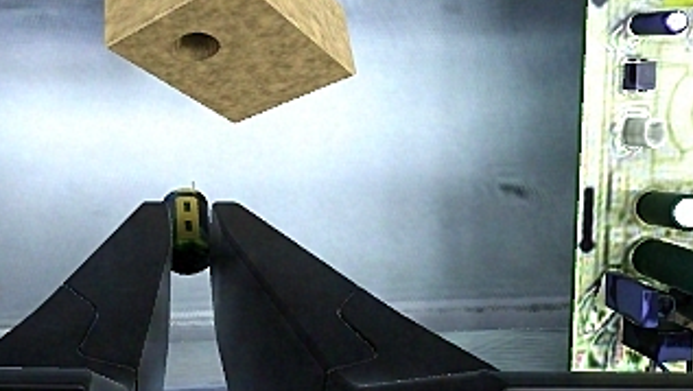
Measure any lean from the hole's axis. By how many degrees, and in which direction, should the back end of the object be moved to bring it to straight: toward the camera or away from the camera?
26°, away from the camera
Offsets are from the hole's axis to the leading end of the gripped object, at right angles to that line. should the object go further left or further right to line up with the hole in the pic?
further right
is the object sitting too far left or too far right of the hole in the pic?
too far left
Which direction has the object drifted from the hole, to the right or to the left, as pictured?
It has drifted to the left.
